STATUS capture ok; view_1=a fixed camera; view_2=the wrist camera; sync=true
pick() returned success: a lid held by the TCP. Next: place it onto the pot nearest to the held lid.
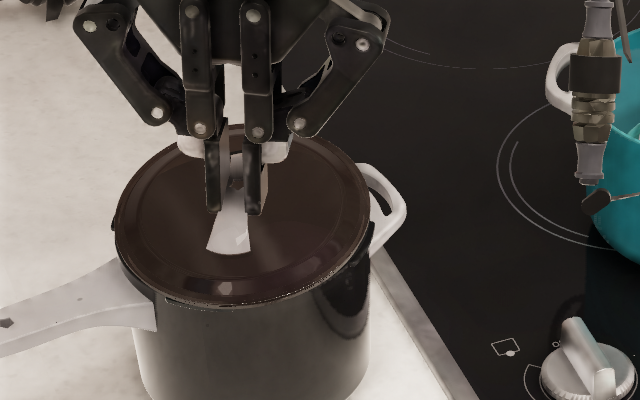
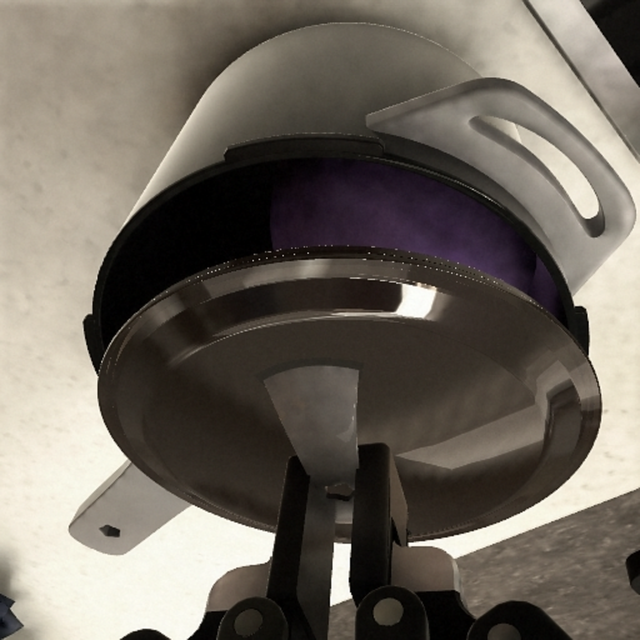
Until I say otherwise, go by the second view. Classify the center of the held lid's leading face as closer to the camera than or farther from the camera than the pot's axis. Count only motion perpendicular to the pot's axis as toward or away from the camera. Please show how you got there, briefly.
The second view: leading end at (345, 415), pot at (330, 365)
The first view: leading end at (243, 219), pot at (242, 224)
Let g be the gap along the axis, d the offset away from the second view's camera, and s the offset to the right in the second view
s ≈ 4.9 mm
In the second view it looks 11.1 mm out along the axis: 0.7 g + 0.71 d - 0.01 s = 11.1
In the first view it looks 2.1 mm out along the axis: 0.8 g - 0.51 d - 0.32 s = 2.1
Solving: g = 9.0 mm, d = 6.9 mm
=> Farther
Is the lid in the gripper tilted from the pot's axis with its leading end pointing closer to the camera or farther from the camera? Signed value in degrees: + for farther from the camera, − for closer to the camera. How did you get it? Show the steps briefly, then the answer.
Leading end at (345, 415)
20 mm back along its center line: (341, 492)
If it were straight, that would be at (339, 485)
The difference has a component of 7.1 px farther from the camera
At about 2.85 px/mm, that's 7.1 / 2.85 = 2.5 mm
Its tail end leans asin(2.5 / 20) = 7° that way, so its leading end points closer to the camera
=> -7
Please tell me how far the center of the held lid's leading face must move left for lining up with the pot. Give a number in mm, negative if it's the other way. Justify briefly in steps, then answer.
Leading end at (345, 415), pot at (330, 365)
Gap along the axis ≈ 8.9 mm
Pushed straight on, it lands at (348, 387)
Its miss has a component of 20.5 px right
Scale that way ≈ 4.19 px/mm
Offset = 20.5 / 4.19 = 4.9 mm
=> 4.9
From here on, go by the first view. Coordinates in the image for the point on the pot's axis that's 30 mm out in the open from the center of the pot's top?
(236, 169)
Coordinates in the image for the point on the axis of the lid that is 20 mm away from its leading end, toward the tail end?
(238, 186)
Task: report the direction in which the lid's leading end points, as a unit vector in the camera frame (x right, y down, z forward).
[0.08, 0.72, 0.69]
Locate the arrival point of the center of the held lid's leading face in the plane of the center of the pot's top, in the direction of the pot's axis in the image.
(244, 235)
